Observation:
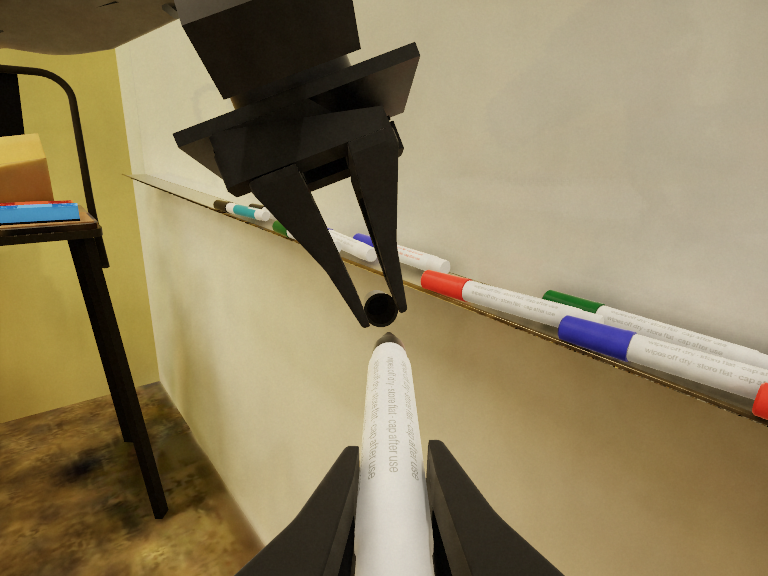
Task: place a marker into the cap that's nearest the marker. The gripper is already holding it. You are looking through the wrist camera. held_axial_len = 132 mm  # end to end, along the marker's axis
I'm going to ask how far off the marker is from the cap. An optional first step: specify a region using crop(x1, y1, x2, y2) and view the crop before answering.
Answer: crop(310, 280, 410, 380)
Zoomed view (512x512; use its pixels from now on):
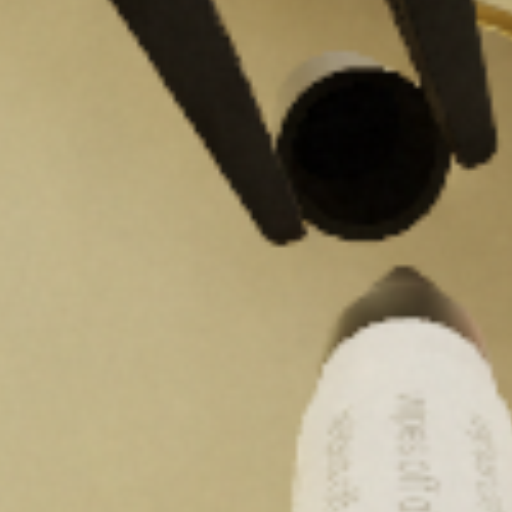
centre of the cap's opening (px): (363, 154)
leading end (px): (403, 278)
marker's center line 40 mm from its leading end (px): (407, 480)
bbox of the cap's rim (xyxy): [292, 83, 434, 225]
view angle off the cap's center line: 7.4°
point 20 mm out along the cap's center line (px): (378, 178)
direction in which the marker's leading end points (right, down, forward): [0.00, -0.26, 0.97]
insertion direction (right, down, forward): [-0.08, -0.06, 1.00]
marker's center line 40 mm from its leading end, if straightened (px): (454, 370)
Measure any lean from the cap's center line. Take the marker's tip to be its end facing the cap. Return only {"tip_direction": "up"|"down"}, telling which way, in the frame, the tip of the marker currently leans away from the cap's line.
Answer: {"tip_direction": "up"}
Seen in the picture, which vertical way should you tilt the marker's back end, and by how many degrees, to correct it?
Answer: Up, 11.3°
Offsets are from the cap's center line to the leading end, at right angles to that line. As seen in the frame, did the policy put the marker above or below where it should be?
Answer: Below
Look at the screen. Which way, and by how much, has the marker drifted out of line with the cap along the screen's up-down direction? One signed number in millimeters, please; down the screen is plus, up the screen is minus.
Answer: +6.9 mm
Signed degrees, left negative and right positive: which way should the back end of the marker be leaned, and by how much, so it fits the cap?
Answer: +4.5°
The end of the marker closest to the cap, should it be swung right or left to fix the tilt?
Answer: It should be swung left.
